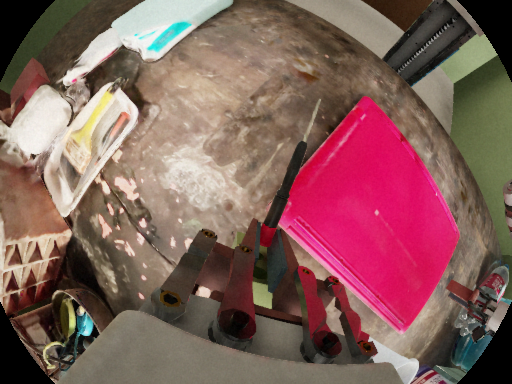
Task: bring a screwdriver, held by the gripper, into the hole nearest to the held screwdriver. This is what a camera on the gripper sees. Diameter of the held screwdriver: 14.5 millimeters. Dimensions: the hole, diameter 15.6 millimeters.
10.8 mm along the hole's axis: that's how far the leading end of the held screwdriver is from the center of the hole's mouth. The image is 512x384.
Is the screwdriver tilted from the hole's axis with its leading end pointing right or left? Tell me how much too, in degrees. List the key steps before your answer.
Leading end at [262, 242]
50 mm back along its center line: [287, 184]
If it were straight, that would be at [285, 183]
The difference has a component of 1.4 px right
At about 1.33 px/mm, that's 1.4 / 1.33 = 1.1 mm
Its tail end leans asin(1.1 / 50) = 1° that way, so its leading end points left
=> 1° left
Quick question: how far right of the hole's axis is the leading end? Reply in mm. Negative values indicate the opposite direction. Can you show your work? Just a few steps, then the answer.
Leading end at [262, 242], hole at [255, 254]
Gap along the axis ≈ 10.8 mm
Pushed straight in, it lands at [257, 254]
Its miss has a component of 2.0 px right
Scale that way ≈ 1.24 px/mm
Offset = 2.0 / 1.24 = 1.6 mm
=> 1.6
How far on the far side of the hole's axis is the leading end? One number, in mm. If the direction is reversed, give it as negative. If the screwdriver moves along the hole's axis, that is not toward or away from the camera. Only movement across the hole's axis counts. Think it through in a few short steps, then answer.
Leading end at [262, 242], hole at [255, 254]
Gap along the axis ≈ 10.8 mm
Pushed straight in, it lands at [257, 254]
Its miss has a component of 1.6 px away from the camera
Scale that way ≈ 0.52 px/mm
Offset = 1.6 / 0.52 = 3.1 mm
=> 3.1
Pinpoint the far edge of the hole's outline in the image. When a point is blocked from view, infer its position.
[256, 251]
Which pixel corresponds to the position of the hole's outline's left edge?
[245, 250]
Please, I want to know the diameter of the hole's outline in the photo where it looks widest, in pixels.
20
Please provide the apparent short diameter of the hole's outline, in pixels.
8
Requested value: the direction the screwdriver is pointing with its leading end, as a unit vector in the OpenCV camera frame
[-0.37, 0.92, 0.12]
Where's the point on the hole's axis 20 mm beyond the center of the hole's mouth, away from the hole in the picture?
[264, 232]
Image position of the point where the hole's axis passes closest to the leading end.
[259, 243]
